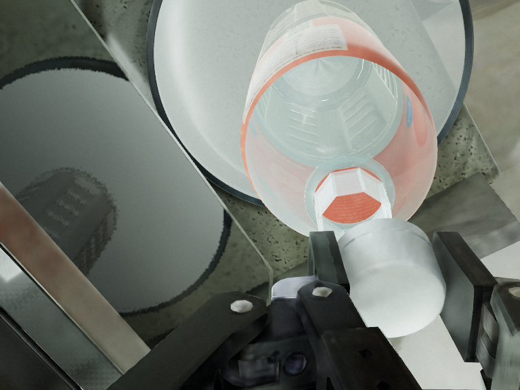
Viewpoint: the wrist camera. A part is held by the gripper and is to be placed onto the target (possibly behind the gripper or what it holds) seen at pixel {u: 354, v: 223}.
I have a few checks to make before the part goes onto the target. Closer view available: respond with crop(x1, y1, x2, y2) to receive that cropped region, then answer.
crop(250, 180, 440, 370)
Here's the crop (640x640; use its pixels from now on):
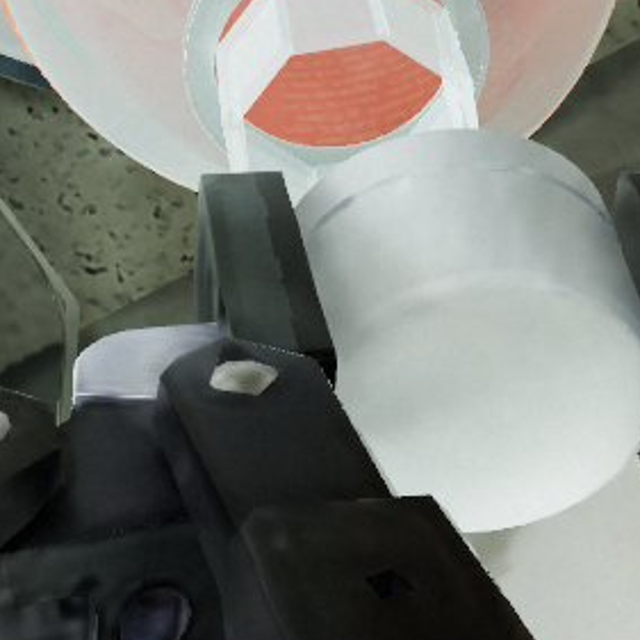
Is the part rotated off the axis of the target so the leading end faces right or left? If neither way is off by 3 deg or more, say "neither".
neither
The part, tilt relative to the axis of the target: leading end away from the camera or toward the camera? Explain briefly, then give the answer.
If it were straight, the part would be seen about 32° from end-on
It's seen about 42° from end-on
Its tail end leans 42 - 32 = 10° away from the camera, so its leading end points toward the camera
Answer: toward
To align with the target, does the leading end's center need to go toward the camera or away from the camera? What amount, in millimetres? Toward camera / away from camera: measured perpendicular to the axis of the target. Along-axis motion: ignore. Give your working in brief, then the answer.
Leading end at (441, 260), target at (352, 146)
Gap along the axis ≈ 10.3 mm
Pushed straight on, it lands at (426, 205)
Its miss has a component of 73.3 px away from the camera
Scale that way ≈ 9.05 px/mm
Offset = 73.3 / 9.05 = 8.1 mm
Answer: toward, 8.1 mm
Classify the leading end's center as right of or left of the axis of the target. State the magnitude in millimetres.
right, 5.7 mm
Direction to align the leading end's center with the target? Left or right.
left
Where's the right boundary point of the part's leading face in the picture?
(610, 224)
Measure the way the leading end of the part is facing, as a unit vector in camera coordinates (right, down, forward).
[0.01, -0.56, 0.83]
